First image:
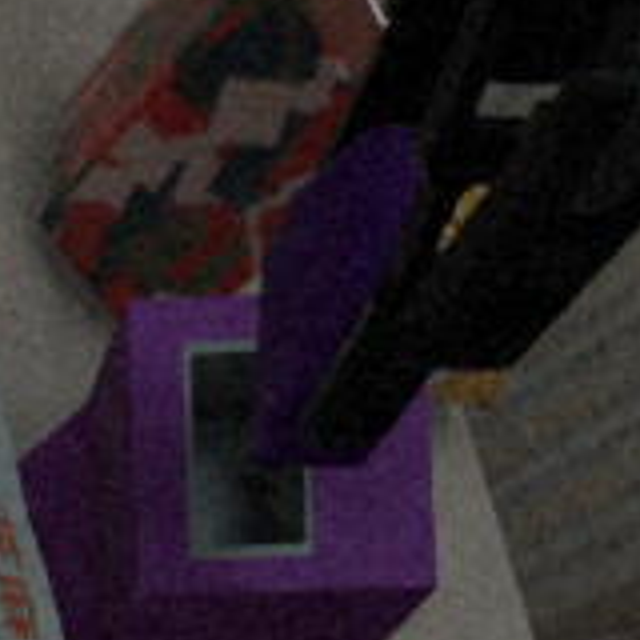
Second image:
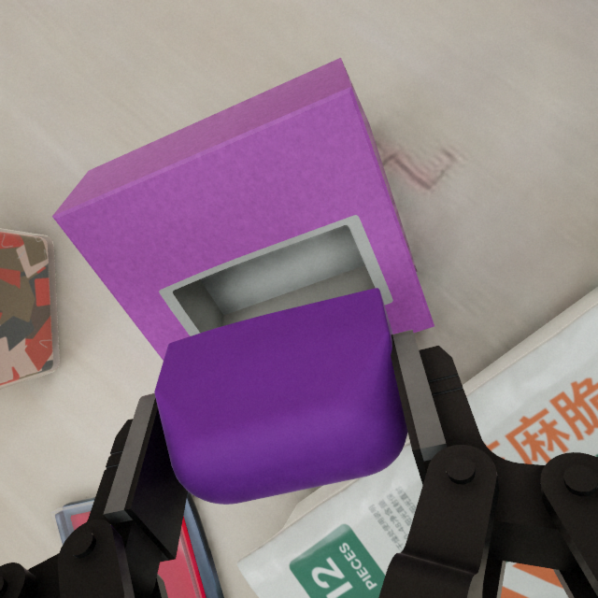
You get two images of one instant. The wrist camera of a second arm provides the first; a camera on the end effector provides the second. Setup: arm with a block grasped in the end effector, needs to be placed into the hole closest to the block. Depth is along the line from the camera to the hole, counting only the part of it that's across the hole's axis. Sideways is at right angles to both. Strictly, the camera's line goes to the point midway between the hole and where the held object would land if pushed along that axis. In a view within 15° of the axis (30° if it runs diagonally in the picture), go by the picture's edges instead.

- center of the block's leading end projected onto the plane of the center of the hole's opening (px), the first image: [254, 461]
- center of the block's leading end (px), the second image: [286, 351]

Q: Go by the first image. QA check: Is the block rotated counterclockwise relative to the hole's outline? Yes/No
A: No

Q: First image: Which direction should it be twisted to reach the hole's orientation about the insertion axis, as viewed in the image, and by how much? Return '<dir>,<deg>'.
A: counterclockwise,5.3
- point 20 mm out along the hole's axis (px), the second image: [275, 331]
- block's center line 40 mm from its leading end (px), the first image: [393, 218]
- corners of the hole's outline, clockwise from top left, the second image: [169, 289], [348, 222], [380, 301], [216, 356]
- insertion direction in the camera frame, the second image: [-0.01, -0.58, 0.81]
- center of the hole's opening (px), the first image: [248, 447]
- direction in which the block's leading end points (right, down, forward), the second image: [-0.02, -0.61, 0.80]
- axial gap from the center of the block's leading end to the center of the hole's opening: 33.6 mm

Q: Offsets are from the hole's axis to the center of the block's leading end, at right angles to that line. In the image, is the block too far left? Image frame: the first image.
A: No
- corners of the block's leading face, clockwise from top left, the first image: [260, 263], [375, 264], [364, 471], [247, 468]
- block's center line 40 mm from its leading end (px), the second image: [286, 468]
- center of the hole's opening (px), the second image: [276, 295]
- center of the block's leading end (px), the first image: [311, 366]
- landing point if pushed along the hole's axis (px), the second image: [287, 286]

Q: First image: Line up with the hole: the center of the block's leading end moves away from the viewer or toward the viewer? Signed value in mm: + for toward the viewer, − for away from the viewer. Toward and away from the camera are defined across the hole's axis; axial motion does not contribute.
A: -3.3
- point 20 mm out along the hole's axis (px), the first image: [280, 392]
